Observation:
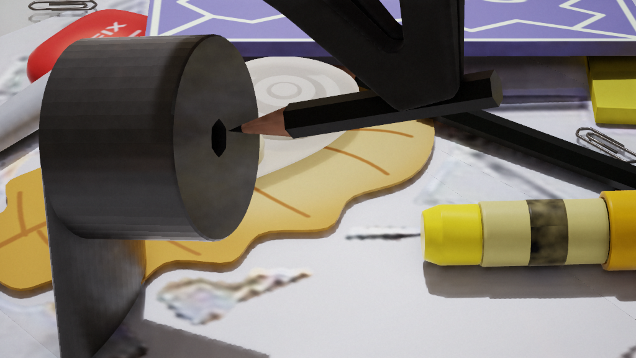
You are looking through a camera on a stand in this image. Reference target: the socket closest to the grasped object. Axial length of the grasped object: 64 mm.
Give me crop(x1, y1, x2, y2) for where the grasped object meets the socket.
crop(190, 50, 360, 220)
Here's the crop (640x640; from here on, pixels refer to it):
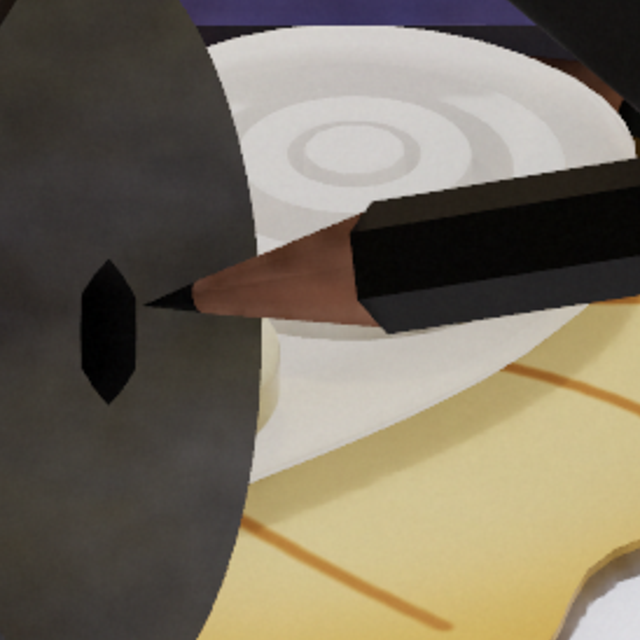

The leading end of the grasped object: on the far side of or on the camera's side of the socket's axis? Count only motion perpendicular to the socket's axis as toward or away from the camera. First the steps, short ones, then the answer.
Leading end at [141, 305], socket at [108, 332]
Gap along the axis ≈ 2.7 mm
Pushed straight in, it lands at [101, 306]
Its miss has a component of 7.2 px towards the camera
Scale that way ≈ 7.08 px/mm
Offset = 7.2 / 7.08 = 1.0 mm
Answer: Camera's side

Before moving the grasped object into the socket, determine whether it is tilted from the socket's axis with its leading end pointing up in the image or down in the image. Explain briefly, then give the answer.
Leading end at [141, 305]
30 mm back along its center line: [594, 233]
If it were straight, that would be at [611, 303]
The difference has a component of 69.6 px up in the image
At about 17.29 px/mm, that's 69.6 / 17.29 = 4.0 mm
Its back end leans asin(4.0 / 30) = 8° that way, so its leading end points down in the image
Answer: Down

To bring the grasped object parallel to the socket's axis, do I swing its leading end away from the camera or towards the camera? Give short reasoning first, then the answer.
If it were straight, the grasped object would be seen about 65° from end-on
It's seen about 62° from end-on
Its back end leans 65 - 62 = 3° towards the camera, so its leading end points away from the camera
Answer: Towards
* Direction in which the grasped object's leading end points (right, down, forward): [-0.90, 0.13, 0.43]
